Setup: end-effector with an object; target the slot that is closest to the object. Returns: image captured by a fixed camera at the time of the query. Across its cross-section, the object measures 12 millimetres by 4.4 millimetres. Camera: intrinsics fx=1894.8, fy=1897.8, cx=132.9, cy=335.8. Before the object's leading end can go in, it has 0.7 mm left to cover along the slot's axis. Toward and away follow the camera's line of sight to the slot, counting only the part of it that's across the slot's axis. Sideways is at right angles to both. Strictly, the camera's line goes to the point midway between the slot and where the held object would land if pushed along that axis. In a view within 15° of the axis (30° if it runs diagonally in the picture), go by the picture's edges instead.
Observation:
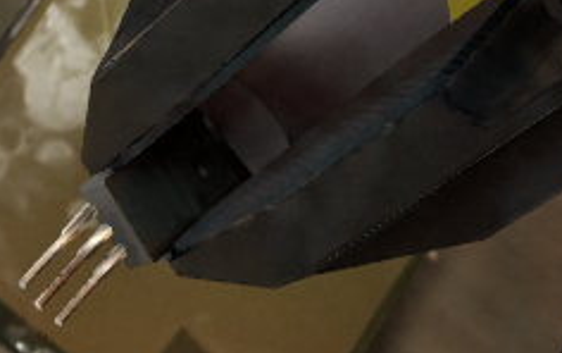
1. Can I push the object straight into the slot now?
No. Twist the object 13 deg counterclockwise, as seen from its rear end. Then push it straight in.

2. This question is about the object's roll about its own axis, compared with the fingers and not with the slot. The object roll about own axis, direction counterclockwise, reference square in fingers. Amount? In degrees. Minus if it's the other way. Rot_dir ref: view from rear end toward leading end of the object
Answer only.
-14

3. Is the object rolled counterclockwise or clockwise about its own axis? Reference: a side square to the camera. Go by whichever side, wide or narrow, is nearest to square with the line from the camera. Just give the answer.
clockwise
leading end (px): [206, 150]
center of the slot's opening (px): [212, 148]
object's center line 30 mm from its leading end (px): [47, 298]
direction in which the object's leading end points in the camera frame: [0.58, -0.57, 0.57]
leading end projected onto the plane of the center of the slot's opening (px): [210, 147]
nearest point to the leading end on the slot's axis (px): [209, 151]
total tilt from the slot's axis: 0 deg
